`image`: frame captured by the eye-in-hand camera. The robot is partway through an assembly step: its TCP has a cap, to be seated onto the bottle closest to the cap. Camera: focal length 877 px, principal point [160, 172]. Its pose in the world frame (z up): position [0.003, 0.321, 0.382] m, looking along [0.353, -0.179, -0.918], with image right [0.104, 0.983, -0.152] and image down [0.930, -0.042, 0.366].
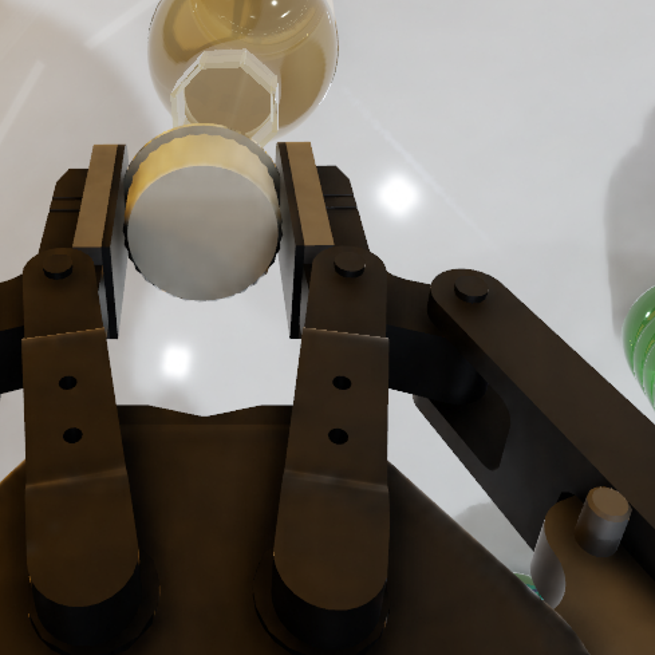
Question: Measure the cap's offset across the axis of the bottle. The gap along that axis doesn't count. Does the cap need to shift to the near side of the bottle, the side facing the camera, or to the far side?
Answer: near
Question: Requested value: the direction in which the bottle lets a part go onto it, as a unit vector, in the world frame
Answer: [0.00, 0.00, -1.00]
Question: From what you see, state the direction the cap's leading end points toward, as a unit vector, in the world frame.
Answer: [-0.02, -0.11, -0.99]
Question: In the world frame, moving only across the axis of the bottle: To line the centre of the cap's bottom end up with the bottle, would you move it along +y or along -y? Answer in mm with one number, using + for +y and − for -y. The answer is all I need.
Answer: 2.3
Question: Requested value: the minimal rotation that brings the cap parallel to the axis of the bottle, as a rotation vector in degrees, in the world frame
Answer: [6, -1, 0]
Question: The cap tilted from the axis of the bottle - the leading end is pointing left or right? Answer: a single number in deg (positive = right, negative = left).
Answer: -7
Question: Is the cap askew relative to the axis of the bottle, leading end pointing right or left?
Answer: left
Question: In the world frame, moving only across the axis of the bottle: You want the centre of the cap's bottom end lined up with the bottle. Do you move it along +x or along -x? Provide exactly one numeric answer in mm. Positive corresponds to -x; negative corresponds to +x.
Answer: 8.0
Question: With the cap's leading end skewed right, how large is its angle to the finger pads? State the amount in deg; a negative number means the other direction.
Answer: 0
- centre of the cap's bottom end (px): [202, 199]
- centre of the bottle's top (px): [223, 113]
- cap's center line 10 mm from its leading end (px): [202, 221]
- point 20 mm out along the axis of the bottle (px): [215, 142]
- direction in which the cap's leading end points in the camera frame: [0.04, -0.38, 0.92]
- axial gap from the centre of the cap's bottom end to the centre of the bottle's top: 32.1 mm
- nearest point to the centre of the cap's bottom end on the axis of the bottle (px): [210, 162]
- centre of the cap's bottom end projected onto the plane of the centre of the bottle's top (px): [216, 146]
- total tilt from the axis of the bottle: 7°
